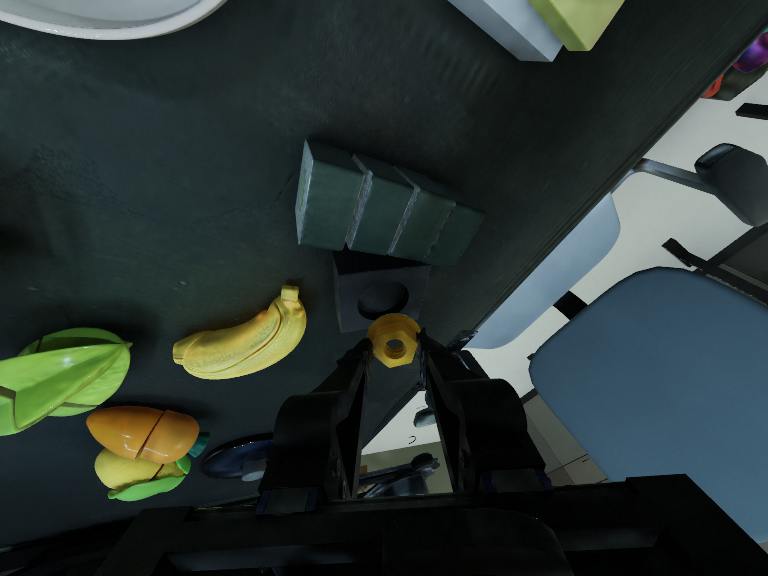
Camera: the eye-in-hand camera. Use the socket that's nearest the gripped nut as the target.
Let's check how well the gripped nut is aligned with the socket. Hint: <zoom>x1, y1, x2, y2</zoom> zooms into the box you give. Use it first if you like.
<zoom>310, 230, 460, 380</zoom>
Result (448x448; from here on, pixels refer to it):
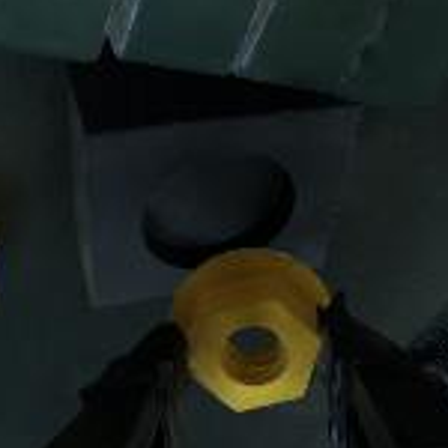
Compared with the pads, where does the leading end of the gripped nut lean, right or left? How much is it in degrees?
1 deg left
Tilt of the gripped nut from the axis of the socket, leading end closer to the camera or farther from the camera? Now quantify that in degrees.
26 deg farther
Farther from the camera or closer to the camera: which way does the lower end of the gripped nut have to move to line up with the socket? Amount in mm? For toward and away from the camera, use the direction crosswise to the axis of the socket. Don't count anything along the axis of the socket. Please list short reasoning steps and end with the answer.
Leading end at (251, 322), socket at (220, 215)
Gap along the axis ≈ 24.1 mm
Pushed straight in, it lands at (218, 240)
Its miss has a component of 22.5 px farther from the camera
Scale that way ≈ 2.87 px/mm
Offset = 22.5 / 2.87 = 7.8 mm
Answer: 7.8 mm closer
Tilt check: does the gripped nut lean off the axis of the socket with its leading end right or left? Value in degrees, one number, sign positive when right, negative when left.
9
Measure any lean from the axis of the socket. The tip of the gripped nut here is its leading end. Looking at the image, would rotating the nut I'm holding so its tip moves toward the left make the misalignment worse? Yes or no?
No
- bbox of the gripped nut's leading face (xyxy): [169, 248, 333, 390]
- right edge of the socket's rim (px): (294, 185)
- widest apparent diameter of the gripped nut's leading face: 164 px
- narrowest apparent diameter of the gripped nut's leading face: 141 px
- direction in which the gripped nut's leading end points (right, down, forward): [-0.01, -0.35, 0.94]
